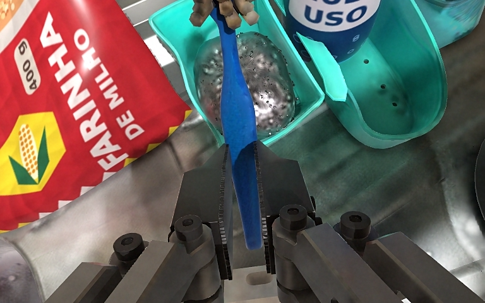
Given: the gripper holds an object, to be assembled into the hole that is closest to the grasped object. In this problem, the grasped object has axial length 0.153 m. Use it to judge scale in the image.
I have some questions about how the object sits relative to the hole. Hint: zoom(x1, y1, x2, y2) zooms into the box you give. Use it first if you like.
zoom(180, 153, 330, 303)
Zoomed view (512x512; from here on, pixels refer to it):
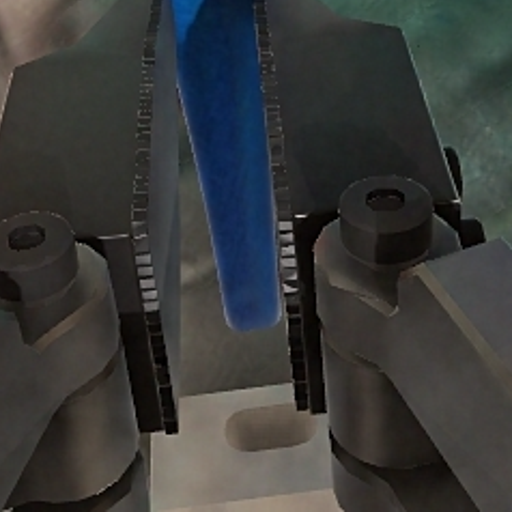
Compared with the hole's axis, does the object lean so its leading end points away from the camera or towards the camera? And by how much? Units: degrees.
away, 27 degrees
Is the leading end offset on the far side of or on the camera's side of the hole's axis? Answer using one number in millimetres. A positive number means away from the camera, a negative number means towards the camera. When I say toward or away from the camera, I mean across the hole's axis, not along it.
-0.7
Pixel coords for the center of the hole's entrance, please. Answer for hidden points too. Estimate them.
(270, 426)
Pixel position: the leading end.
(254, 319)
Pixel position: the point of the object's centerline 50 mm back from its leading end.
(226, 120)
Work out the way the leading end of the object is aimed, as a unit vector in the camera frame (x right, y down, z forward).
[0.10, 0.71, 0.69]
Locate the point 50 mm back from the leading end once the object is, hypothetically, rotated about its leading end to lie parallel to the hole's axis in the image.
(213, 28)
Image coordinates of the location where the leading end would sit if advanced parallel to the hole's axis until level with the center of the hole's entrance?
(269, 429)
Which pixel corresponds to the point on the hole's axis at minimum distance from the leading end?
(255, 317)
